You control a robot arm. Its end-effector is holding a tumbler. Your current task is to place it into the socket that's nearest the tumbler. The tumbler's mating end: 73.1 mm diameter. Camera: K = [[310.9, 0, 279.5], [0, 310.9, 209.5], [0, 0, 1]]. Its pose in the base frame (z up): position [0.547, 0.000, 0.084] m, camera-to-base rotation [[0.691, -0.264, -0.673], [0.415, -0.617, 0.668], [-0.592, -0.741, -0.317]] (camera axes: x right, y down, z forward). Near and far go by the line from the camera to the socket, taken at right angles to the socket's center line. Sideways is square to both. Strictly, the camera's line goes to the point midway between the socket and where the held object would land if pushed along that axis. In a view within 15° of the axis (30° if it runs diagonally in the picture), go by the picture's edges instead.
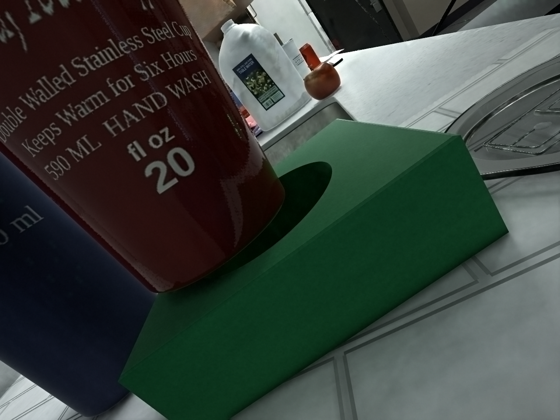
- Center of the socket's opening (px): (260, 214)
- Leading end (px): (219, 235)
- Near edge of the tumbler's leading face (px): (231, 260)
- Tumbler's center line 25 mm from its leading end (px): (183, 188)
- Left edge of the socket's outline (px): (195, 270)
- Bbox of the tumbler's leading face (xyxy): [151, 188, 286, 295]
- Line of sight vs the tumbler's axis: 74.4 deg
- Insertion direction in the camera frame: [0.59, 0.74, 0.32]
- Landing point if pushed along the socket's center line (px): (226, 243)
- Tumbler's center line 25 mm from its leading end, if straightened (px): (179, 191)
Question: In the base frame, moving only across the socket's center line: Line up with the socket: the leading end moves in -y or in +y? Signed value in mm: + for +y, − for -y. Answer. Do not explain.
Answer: +15
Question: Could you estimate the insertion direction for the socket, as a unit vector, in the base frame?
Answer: [0.00, 0.00, -1.00]
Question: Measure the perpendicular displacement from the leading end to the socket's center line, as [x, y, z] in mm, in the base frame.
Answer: [12.5, 15.4, 0.0]
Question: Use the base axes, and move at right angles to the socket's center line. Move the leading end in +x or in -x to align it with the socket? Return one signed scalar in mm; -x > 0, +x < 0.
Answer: -12
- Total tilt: 4.7 deg
